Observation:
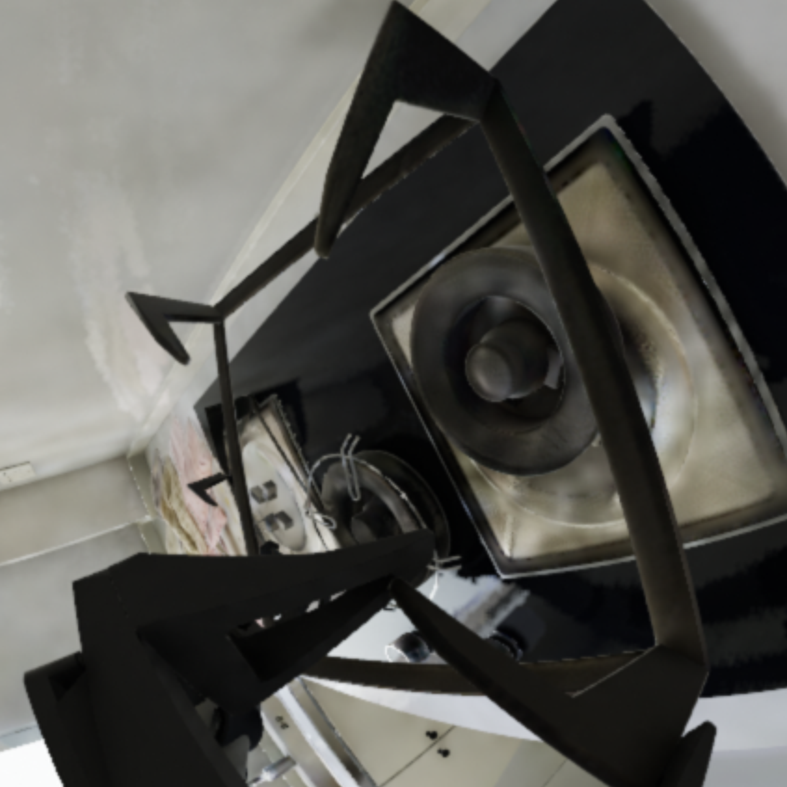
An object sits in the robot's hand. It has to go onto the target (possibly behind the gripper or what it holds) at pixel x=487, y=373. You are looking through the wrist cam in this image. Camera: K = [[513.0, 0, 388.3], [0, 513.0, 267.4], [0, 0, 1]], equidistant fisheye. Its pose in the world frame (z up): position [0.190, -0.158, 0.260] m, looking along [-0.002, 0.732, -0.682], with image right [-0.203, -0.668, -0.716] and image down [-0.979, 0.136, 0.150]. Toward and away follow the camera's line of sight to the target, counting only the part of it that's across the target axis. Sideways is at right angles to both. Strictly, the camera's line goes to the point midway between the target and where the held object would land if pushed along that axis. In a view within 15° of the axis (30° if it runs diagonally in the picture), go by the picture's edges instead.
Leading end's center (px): (365, 441)
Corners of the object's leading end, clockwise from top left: (212, 308), (496, 75), (712, 676), (275, 669)
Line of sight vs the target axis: 40°
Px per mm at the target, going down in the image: 1.9
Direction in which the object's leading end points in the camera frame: [0.68, 0.18, 0.71]
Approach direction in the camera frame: [0.72, -0.15, 0.68]
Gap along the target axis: 80.8 mm
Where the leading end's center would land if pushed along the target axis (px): (482, 382)
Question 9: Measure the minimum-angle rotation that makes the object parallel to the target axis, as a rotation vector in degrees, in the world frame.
[-5, -18, 0]
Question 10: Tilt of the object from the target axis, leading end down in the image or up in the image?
Down
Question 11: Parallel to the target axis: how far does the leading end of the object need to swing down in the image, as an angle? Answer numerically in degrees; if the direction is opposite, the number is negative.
-15
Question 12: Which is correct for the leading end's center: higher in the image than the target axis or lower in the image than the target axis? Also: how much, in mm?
2.8 mm lower
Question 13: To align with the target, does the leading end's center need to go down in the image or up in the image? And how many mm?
2.8 mm up
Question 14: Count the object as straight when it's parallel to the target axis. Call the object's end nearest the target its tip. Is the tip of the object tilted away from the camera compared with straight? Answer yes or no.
yes
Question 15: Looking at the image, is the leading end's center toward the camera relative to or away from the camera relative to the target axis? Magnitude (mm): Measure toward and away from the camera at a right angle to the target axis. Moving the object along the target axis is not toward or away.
6.4 mm away
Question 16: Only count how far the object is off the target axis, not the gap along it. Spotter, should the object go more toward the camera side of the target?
Yes
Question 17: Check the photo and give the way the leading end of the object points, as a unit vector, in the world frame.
[-0.32, 0.09, -0.94]
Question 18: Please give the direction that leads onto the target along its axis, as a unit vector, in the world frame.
[0.00, 0.00, -1.00]
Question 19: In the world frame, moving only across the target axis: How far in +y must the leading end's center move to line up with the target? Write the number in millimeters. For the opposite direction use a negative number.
-4.9
